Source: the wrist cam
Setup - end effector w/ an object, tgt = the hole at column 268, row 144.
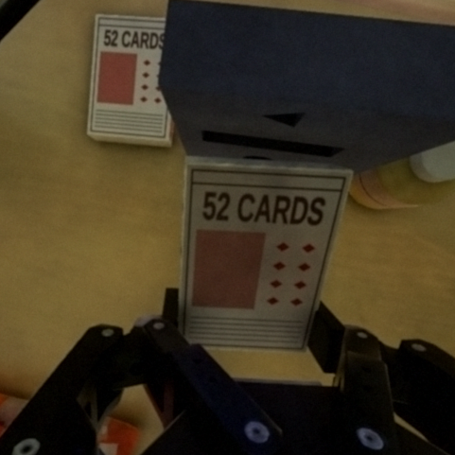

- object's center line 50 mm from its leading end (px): [249, 271]
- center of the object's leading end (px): [264, 162]
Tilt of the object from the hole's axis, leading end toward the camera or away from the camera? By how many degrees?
toward, 19°
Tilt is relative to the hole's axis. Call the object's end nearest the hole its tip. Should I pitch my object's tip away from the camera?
Yes.
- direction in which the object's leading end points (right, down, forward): [0.05, -0.91, -0.40]
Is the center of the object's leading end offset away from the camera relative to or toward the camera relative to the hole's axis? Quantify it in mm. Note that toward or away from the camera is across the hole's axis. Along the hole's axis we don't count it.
toward, 27.6 mm
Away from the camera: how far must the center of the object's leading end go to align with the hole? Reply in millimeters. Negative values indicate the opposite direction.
+27.6
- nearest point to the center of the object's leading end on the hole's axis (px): [264, 174]
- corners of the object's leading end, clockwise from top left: [185, 155], [334, 163], [354, 170], [184, 161]
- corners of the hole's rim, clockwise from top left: [201, 129], [346, 148], [330, 157], [202, 140]
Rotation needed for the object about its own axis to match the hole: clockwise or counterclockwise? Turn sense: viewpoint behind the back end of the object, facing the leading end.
counterclockwise
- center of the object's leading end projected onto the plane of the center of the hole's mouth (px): [270, 126]
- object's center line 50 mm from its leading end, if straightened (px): [245, 282]
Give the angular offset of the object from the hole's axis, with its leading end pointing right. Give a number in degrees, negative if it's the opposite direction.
-1
